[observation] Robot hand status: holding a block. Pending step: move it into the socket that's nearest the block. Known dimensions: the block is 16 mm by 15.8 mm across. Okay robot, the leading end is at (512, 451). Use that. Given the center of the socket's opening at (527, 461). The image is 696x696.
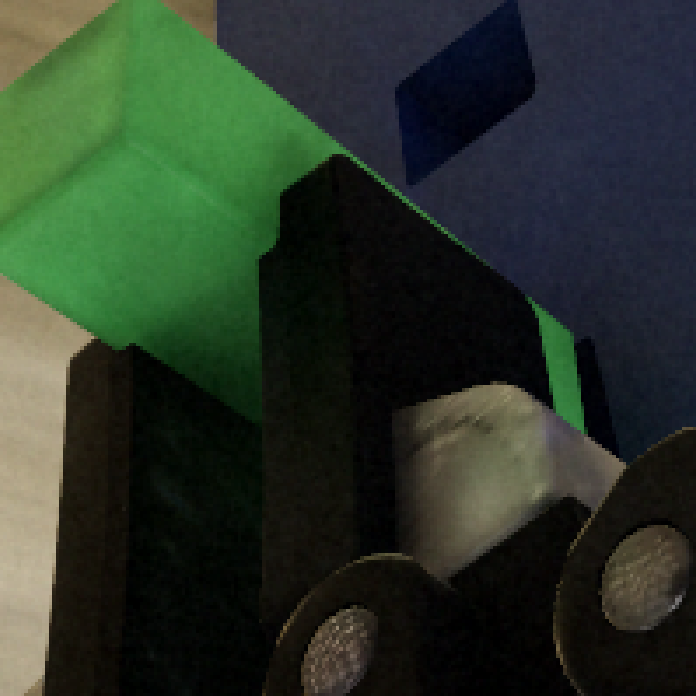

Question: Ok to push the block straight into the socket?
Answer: Not yet. Twist the block 5 deg anticlockwise, as seen from its rear end. Then push it straight in.

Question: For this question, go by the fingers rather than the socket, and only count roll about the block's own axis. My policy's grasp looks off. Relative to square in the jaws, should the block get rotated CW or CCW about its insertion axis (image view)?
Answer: CCW

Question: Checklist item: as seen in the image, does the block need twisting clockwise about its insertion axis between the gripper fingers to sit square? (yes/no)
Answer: No
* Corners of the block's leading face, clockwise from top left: (434, 418), (580, 331), (600, 489), (442, 576)
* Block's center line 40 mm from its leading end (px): (146, 188)
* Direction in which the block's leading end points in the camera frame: [0.67, 0.57, 0.47]
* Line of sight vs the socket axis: 51 deg
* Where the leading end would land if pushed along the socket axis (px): (529, 464)
